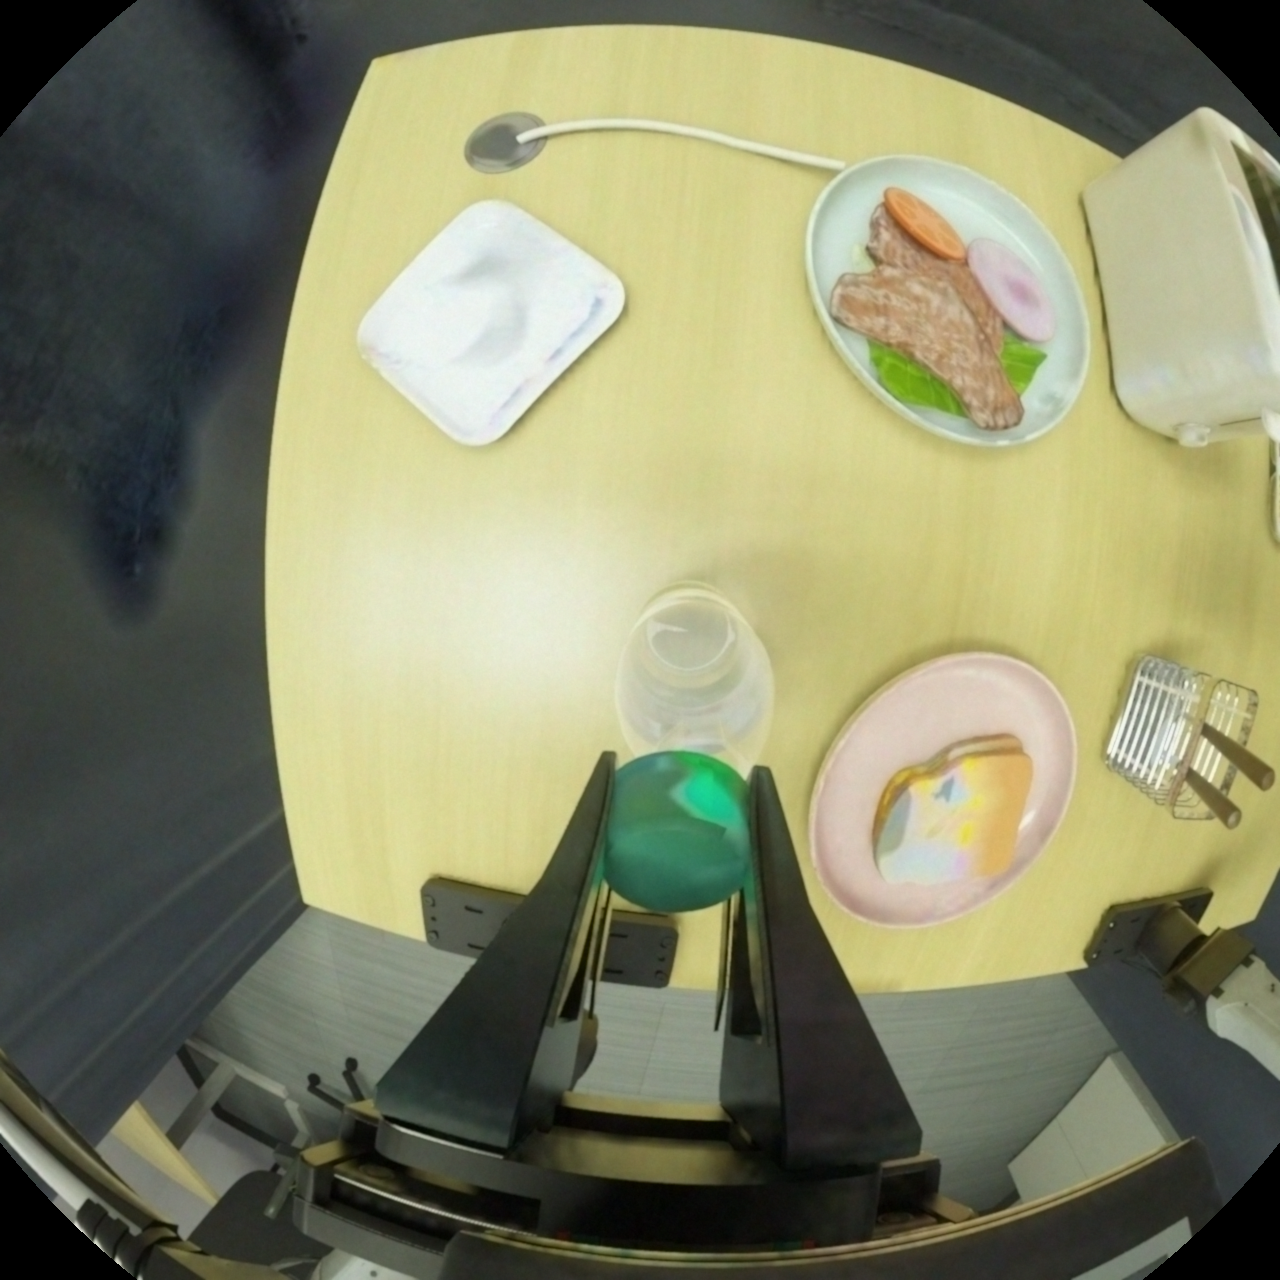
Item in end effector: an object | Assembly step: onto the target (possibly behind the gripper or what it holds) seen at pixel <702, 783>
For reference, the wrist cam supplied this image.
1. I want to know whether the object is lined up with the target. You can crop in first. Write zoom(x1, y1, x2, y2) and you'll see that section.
zoom(490, 720, 750, 980)
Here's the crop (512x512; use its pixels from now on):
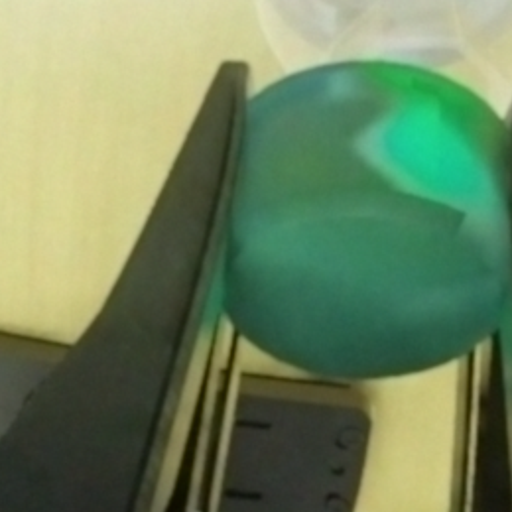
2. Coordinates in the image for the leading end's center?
(368, 169)
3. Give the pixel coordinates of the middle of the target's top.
(418, 124)
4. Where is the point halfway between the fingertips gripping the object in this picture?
(374, 112)
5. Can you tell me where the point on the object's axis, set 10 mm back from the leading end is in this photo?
(365, 239)
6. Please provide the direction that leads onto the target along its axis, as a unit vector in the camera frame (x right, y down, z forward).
[0.07, -0.19, 0.98]
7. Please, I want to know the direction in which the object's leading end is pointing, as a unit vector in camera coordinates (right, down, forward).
[0.08, -0.49, 0.87]
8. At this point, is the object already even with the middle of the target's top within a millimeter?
No
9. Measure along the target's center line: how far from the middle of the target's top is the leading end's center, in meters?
0.017 m
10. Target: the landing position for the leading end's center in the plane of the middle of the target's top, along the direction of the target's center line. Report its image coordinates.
(369, 104)
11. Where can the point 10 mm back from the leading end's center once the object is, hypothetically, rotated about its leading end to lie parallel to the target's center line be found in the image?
(367, 215)
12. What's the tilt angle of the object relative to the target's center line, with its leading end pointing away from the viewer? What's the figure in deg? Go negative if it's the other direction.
-18.4
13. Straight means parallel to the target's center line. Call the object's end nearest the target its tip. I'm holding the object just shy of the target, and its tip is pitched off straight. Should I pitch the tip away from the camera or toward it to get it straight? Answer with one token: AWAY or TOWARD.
AWAY
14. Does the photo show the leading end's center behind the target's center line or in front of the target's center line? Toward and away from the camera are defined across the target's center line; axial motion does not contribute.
In front
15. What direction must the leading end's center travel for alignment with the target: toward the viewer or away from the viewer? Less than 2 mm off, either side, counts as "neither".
Away
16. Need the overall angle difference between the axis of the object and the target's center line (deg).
18.6
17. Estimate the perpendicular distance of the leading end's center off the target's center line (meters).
0.007
